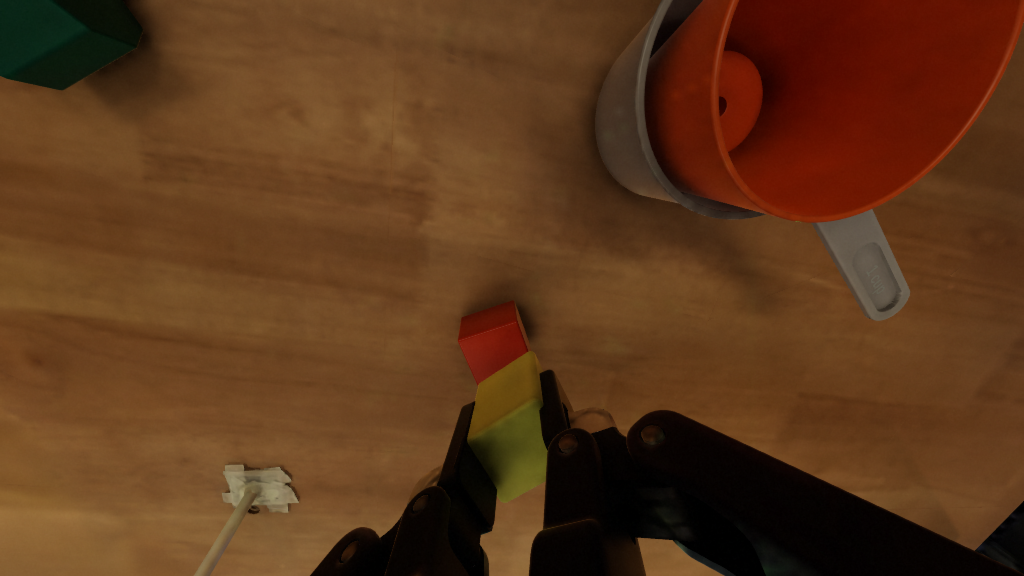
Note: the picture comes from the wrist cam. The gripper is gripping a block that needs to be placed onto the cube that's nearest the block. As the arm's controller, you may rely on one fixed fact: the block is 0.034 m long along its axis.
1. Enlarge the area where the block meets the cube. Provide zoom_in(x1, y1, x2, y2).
zoom_in(420, 280, 650, 510)
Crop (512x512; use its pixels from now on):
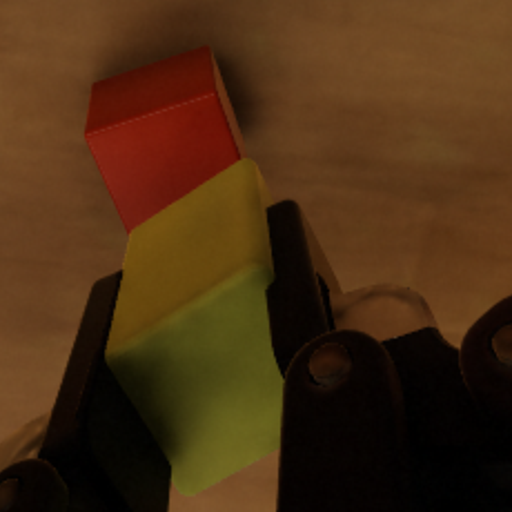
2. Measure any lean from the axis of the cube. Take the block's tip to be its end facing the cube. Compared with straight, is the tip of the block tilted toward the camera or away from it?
The tip is tilted 5.6° away from the camera.
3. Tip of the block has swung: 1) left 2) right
2
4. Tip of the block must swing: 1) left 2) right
1
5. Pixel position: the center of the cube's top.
(172,170)
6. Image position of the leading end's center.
(220,251)
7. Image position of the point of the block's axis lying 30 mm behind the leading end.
(221,367)
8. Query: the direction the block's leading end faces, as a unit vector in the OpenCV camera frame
[0.01, -0.24, 0.97]
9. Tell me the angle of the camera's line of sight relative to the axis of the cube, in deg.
32.1°
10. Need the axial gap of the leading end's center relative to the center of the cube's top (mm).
30.8 mm
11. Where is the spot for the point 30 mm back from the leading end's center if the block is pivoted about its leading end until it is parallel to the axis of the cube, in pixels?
(239,381)
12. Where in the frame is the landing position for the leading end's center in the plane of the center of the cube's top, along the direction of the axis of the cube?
(207,166)
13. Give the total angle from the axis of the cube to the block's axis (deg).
7.4°
